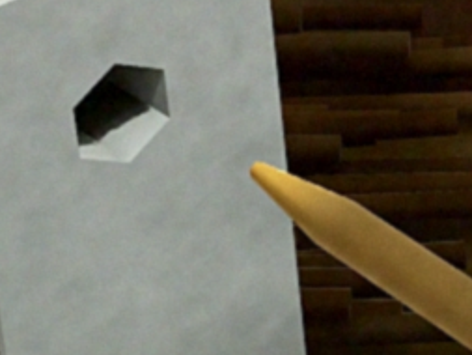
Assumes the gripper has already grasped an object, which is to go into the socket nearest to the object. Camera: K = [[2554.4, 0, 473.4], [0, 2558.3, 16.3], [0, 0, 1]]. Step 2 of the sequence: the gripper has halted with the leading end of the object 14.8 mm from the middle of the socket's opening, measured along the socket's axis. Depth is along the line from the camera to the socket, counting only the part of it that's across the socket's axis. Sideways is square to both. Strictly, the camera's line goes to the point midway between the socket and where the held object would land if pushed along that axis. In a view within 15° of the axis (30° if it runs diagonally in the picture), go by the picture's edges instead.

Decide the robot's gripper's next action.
Tilt the object's back end 4° closer to the camera, pivoting on its leading end. Shift the object 2 mm down in the image. Then push it straight in.
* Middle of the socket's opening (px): [122, 113]
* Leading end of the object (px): [256, 169]
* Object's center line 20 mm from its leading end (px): [432, 287]
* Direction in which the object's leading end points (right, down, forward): [-0.67, -0.38, 0.63]
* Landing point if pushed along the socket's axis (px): [145, 101]
